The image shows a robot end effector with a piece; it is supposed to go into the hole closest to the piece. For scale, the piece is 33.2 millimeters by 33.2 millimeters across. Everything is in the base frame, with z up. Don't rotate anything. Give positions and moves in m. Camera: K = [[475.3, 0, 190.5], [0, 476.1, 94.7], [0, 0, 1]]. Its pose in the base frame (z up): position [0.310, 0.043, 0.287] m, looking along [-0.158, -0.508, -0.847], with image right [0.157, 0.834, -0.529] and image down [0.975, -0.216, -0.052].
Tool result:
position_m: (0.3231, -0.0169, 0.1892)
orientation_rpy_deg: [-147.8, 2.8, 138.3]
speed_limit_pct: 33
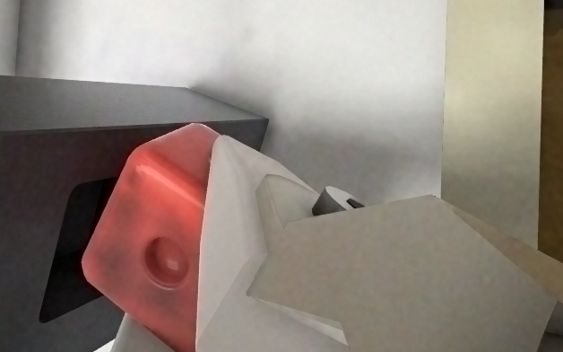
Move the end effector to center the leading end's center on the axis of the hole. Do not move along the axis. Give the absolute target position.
(0.3377, -0.0254, 0.1866)
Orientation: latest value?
[-147.8, 2.8, 138.3]
